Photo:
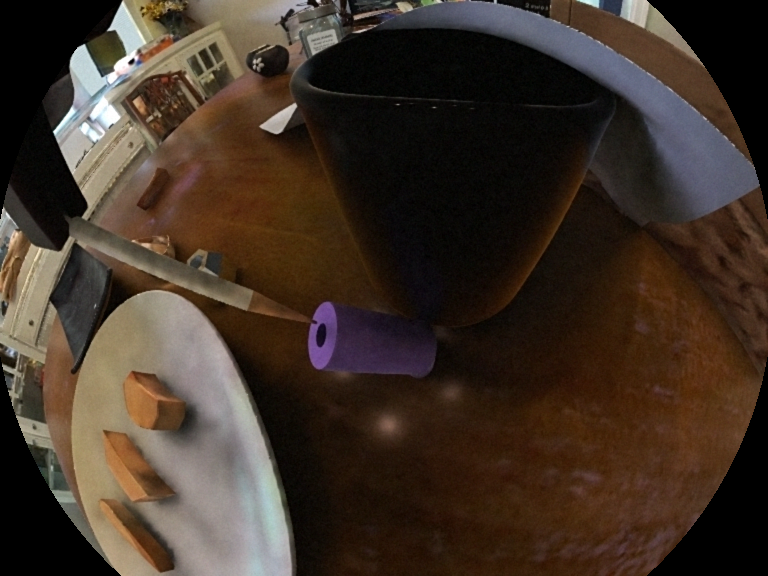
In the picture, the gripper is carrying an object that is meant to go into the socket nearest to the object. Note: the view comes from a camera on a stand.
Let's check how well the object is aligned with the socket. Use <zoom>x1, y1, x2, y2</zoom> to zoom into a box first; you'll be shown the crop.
<zoom>220, 270, 340, 390</zoom>
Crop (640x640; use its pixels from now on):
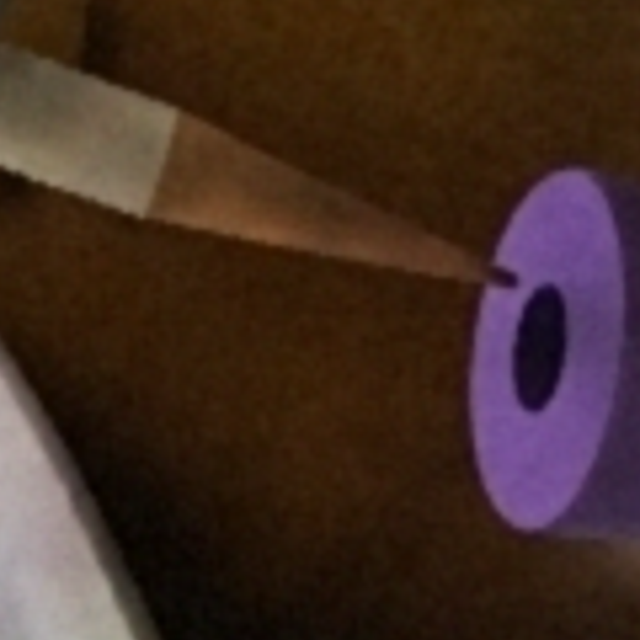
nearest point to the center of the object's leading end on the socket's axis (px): (509, 343)
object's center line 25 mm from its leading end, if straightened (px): (69, 196)
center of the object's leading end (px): (516, 282)
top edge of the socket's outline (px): (548, 283)

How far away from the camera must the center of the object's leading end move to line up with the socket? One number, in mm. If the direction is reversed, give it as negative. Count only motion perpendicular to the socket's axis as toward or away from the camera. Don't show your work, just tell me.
0

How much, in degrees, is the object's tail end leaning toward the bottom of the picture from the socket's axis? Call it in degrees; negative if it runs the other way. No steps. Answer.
-7
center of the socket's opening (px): (539, 348)
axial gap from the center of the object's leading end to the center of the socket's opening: 2 mm

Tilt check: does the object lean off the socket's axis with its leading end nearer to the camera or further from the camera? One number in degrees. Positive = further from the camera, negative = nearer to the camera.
-1
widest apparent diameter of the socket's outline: 131 px
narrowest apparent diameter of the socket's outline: 52 px
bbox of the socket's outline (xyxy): [513, 283, 567, 413]
